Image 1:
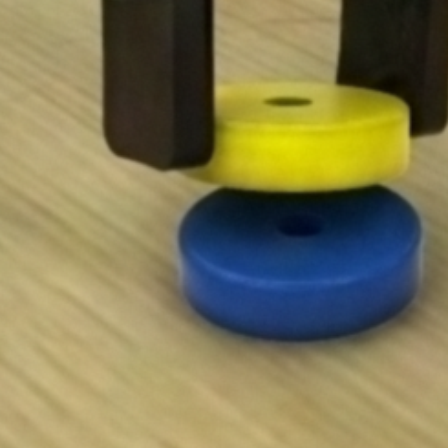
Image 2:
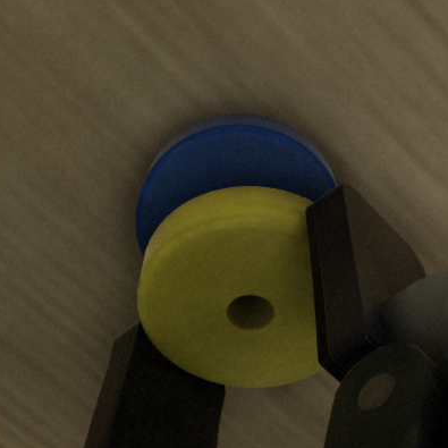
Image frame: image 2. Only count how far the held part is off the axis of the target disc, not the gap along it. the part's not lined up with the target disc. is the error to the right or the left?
to the right
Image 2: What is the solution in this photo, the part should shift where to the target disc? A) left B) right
A
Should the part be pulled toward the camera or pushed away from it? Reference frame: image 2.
pulled
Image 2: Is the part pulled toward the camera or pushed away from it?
pushed
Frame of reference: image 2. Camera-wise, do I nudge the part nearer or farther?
nearer
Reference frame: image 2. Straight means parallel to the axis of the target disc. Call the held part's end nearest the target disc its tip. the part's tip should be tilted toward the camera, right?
no
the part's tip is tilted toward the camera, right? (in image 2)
yes
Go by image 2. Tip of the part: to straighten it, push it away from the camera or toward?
Away
